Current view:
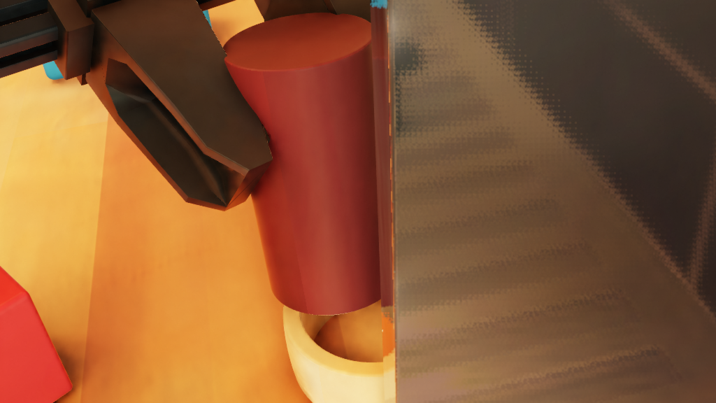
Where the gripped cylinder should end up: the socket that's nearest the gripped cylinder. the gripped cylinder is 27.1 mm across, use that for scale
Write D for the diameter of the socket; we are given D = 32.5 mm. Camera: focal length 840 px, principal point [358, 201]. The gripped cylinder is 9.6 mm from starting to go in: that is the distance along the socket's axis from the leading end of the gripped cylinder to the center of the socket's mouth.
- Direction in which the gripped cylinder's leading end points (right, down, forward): [0.12, 0.85, 0.52]
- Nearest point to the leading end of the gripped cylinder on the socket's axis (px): [373, 268]
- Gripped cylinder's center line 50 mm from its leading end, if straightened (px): [302, 57]
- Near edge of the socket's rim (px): [386, 360]
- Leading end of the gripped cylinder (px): [336, 273]
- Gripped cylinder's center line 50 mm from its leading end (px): [298, 42]
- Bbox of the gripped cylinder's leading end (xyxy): [270, 236, 401, 316]
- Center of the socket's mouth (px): [377, 301]
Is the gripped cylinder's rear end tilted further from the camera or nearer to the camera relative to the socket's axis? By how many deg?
Further, 7°
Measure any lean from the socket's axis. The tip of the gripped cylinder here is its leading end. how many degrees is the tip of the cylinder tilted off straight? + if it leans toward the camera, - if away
+7°
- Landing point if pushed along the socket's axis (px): [341, 307]
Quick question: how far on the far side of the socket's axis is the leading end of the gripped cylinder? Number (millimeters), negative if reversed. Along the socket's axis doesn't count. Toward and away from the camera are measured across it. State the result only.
-0.2
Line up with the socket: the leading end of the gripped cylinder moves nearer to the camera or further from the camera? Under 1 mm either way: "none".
none
